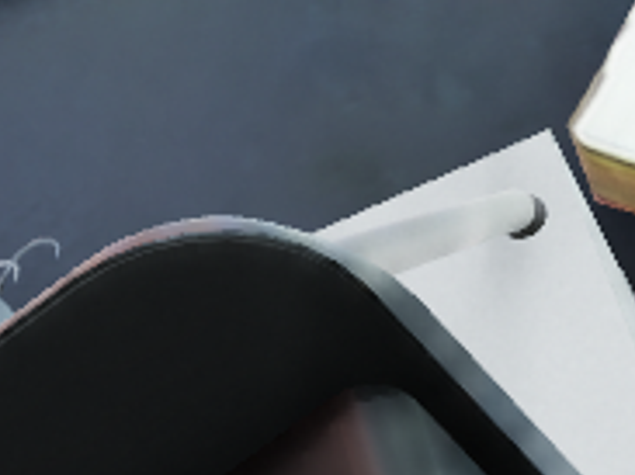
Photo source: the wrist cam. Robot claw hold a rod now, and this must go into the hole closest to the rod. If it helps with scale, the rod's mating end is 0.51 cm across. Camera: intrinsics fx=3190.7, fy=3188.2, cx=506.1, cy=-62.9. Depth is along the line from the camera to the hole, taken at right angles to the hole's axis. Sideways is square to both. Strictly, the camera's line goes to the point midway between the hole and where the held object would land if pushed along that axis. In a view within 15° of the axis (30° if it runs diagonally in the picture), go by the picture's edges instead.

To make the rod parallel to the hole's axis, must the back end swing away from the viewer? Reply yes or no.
yes

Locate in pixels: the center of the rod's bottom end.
(514, 209)

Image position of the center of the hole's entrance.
(522, 216)

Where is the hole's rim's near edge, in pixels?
(532, 235)

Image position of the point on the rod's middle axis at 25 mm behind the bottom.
(482, 220)

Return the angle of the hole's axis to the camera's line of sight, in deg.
34 degrees

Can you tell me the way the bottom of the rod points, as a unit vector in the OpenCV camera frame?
[0.15, 0.03, 0.99]

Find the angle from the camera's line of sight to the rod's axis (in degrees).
9 degrees

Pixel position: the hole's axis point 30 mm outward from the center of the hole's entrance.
(452, 88)

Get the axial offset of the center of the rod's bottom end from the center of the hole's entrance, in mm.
2 mm

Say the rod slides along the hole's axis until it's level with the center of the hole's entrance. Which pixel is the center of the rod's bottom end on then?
(519, 217)
